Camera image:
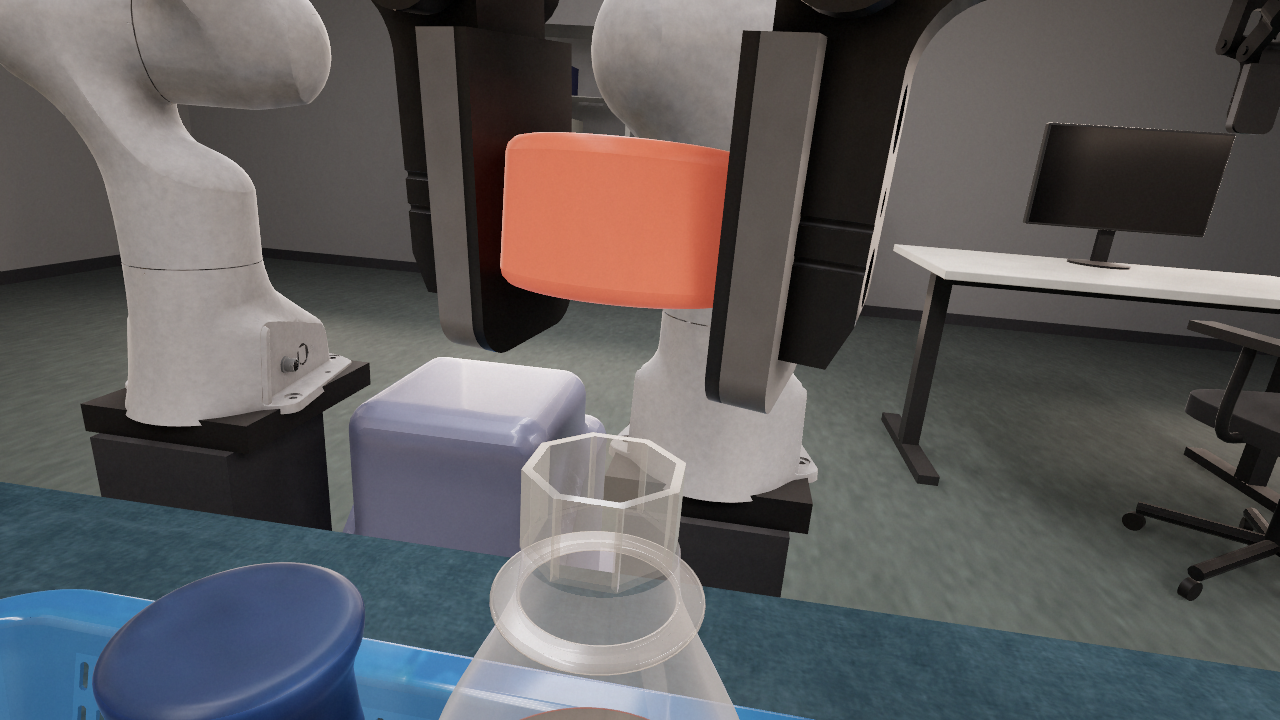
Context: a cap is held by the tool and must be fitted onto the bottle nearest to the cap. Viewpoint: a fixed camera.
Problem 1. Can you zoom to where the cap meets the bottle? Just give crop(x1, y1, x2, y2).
crop(290, 0, 960, 670)
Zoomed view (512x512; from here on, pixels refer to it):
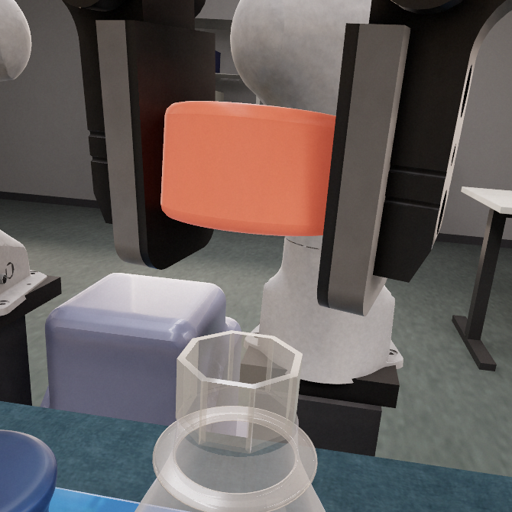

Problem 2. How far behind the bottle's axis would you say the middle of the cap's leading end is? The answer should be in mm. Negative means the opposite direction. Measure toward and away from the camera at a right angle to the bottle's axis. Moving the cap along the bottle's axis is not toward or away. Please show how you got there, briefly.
Bottom at (253, 221), bottle at (241, 355)
Gap along the axis ≈ 27.3 mm
Pushed straight on, it lands at (244, 374)
Its miss has a component of 18.4 px toward the viewer
Scale that way ≈ 2.56 px/mm
Offset = 18.4 / 2.56 = 7.2 mm
=> -7.2

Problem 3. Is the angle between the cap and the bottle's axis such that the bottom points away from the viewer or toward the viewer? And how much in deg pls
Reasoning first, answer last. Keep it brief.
If it were straight, the cap would be seen about 79° from end-on
It's seen about 83° from end-on
Its back end leans 83 - 79 = 4° away from the viewer, so its bottom points toward the viewer
=> 4 deg toward

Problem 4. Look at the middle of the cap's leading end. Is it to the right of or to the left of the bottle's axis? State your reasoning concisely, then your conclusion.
Bottom at (253, 221), bottle at (241, 355)
Gap along the axis ≈ 27.3 mm
Pushed straight on, it lands at (244, 374)
Its miss has a component of 4.1 px to the right
Scale that way ≈ 5.47 px/mm
Offset = 4.1 / 5.47 = 0.7 mm
=> Right

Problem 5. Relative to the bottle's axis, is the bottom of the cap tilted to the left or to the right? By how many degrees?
2 deg left

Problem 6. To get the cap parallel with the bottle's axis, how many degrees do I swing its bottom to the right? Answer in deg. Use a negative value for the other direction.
2
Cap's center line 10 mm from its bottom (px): (259, 157)
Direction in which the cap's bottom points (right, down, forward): [-0.10, 0.97, 0.23]
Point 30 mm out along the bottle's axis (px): (250, 198)
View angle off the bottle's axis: 64 deg
